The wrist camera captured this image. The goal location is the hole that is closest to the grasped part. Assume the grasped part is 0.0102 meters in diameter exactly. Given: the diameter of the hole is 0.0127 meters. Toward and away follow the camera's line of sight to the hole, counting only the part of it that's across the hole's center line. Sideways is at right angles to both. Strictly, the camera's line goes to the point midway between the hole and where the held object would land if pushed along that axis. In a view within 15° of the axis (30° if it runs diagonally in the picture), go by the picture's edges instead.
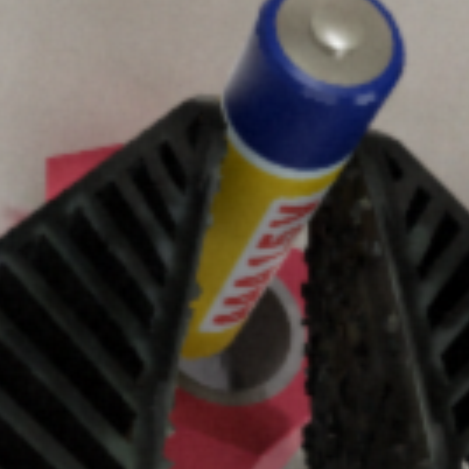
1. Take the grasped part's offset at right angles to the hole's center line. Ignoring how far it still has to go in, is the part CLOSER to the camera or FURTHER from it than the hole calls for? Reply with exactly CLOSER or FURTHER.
CLOSER
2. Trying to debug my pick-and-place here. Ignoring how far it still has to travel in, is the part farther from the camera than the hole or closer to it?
Closer
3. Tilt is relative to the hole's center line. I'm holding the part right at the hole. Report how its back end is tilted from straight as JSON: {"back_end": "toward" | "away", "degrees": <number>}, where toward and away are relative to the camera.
{"back_end": "toward", "degrees": 4.2}
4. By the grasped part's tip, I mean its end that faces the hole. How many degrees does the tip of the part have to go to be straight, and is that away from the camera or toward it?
4.2°, toward the camera
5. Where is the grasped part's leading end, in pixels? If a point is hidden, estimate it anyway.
(183, 308)
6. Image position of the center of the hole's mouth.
(224, 325)
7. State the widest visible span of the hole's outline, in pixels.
142 px
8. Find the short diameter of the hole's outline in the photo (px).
120 px
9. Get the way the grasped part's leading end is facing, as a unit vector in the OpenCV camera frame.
[-0.22, 0.53, 0.82]
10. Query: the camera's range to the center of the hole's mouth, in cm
14.0 cm
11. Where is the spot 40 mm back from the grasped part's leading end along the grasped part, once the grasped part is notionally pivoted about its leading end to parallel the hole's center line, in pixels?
(336, 34)
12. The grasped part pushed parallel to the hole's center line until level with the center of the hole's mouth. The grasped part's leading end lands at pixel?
(176, 320)
